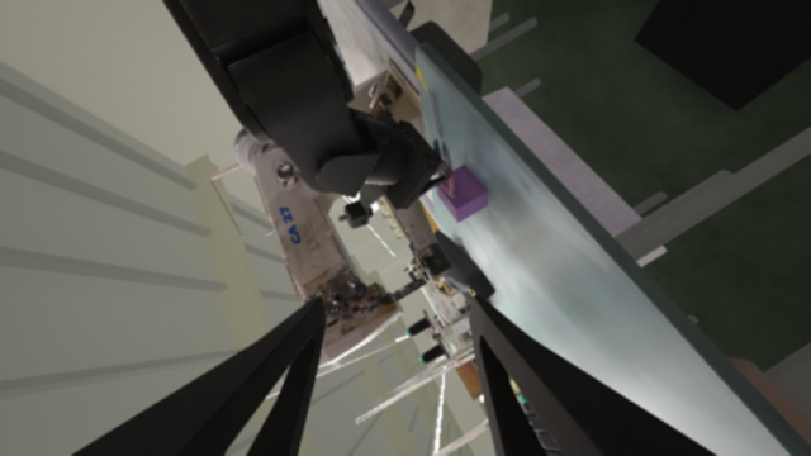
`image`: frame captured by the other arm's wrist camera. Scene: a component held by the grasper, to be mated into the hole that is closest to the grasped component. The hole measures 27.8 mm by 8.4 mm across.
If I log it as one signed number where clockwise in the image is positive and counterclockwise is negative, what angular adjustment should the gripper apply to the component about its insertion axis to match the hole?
14°
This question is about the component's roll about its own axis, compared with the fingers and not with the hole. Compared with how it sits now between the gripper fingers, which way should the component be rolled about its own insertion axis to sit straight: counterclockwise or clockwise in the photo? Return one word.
clockwise
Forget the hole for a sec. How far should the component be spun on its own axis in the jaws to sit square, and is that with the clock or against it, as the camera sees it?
11 degrees with the clock
